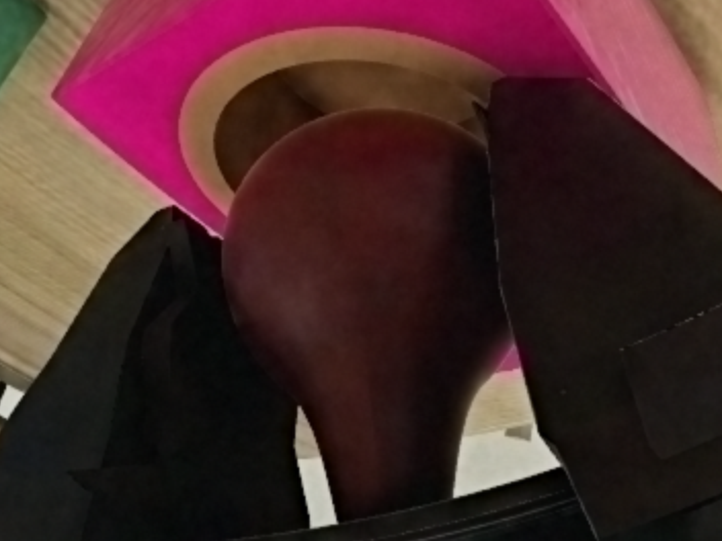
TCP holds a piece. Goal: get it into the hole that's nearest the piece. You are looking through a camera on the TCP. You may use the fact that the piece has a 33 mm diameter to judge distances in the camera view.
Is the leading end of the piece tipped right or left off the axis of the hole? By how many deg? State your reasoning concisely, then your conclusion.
Leading end at [376, 202]
30 mm back along its center line: [389, 432]
If it were straight, that would be at [334, 452]
The difference has a component of 47.6 px right
At about 11.36 px/mm, that's 47.6 / 11.36 = 4.2 mm
Its back end leans asin(4.2 / 30) = 8° that way, so its leading end points left
=> Left, 8°

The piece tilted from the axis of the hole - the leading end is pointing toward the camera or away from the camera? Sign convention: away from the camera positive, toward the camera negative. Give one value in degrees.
+12

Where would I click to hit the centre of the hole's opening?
[367, 175]

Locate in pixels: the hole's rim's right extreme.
[523, 197]

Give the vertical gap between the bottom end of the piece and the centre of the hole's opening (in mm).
4.2 mm

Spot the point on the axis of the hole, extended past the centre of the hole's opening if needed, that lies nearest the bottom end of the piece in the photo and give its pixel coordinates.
[362, 203]

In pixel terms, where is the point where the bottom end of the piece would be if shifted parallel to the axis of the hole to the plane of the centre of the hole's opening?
[381, 174]
